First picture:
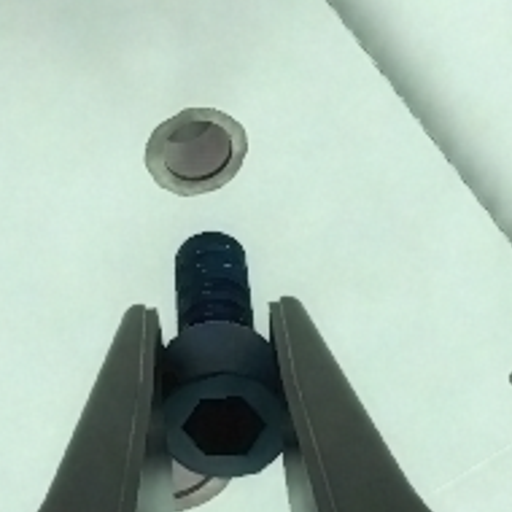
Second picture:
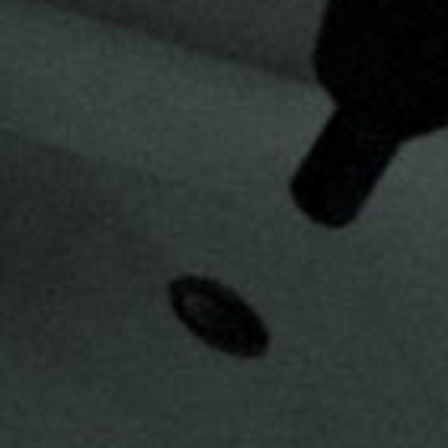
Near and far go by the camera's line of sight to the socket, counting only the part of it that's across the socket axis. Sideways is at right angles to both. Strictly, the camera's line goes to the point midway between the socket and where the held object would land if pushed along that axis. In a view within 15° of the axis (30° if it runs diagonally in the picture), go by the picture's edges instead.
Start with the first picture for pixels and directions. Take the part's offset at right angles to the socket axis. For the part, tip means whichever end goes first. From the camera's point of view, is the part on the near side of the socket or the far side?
The far side.

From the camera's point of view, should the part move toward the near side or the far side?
Toward the near side.

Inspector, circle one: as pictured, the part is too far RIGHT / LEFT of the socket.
Left

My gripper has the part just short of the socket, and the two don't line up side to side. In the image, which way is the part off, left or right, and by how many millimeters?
Left, 3 mm

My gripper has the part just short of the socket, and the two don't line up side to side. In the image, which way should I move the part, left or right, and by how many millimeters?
Right, 3 mm

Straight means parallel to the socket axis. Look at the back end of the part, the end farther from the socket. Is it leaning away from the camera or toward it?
Toward it

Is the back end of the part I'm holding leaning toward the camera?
Yes.

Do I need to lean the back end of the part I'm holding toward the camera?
No.

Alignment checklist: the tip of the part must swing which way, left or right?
left

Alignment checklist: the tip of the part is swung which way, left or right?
right

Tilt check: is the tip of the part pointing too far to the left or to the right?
right
